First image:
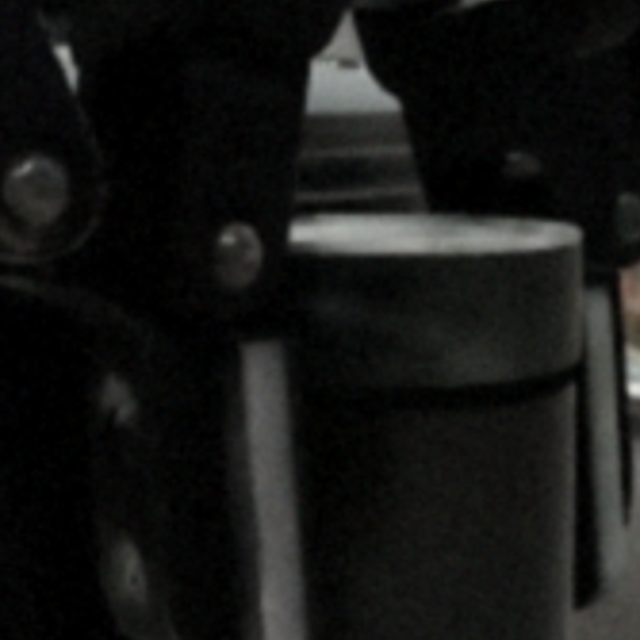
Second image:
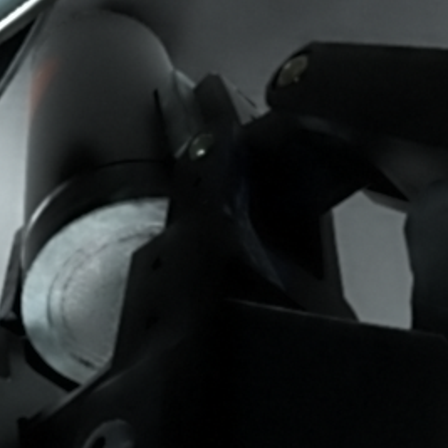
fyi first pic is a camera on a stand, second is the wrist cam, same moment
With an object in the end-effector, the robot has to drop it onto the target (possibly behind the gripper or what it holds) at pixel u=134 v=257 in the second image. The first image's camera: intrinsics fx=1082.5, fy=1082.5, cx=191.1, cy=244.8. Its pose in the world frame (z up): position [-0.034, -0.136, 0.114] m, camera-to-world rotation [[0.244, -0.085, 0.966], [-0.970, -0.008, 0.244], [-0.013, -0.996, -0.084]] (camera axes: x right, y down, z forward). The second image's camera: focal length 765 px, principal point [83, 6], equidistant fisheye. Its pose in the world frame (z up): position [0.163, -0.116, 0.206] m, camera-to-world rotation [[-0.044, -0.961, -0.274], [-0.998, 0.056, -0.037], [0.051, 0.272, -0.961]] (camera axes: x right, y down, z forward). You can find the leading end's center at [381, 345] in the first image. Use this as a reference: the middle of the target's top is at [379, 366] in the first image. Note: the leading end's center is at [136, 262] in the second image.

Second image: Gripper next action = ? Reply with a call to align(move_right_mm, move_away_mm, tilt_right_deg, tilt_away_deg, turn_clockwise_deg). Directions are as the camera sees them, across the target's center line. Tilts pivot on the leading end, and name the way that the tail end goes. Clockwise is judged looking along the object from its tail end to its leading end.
align(-0.2, 0.4, 0, 0, 0)
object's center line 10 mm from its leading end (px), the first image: [381, 253]
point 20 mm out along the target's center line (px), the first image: [379, 180]
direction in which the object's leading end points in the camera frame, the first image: [0.01, 1.00, 0.08]
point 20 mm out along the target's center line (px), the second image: [147, 327]
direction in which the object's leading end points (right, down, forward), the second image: [-0.05, -0.27, 0.96]
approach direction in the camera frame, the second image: [-0.05, -0.27, 0.96]
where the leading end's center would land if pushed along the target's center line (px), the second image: [135, 255]
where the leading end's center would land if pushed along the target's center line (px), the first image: [381, 365]
